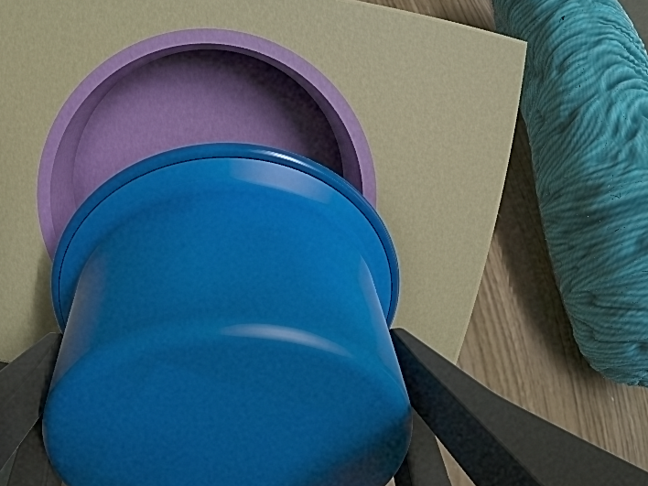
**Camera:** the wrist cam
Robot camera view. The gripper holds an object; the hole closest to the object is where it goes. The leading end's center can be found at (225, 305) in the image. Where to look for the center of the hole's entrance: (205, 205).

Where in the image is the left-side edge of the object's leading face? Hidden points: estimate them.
(54, 297)
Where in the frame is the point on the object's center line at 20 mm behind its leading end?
(226, 365)
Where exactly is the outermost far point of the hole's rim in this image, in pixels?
(200, 349)
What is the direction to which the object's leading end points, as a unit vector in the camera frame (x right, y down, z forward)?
[0.00, -0.46, 0.89]
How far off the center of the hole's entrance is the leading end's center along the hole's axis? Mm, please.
Hard to tell from nearly end-on: probably 14 to 29 mm. A look from the side would help.
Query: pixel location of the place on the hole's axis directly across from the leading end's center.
(202, 225)
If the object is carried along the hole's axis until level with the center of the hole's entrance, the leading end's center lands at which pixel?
(225, 276)
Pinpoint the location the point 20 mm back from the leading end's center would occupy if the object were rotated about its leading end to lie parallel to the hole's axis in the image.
(226, 344)
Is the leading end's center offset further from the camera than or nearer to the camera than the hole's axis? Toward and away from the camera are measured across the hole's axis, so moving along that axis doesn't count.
Further
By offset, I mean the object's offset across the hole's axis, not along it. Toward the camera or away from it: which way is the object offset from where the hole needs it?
Away
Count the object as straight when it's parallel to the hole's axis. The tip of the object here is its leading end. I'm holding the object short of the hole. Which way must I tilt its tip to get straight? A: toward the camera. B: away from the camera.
B
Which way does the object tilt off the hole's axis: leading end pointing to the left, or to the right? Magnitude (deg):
Left, 1 degree
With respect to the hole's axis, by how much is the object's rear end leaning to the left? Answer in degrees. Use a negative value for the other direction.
-1
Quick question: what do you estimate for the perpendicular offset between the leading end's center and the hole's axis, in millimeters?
20.1 mm
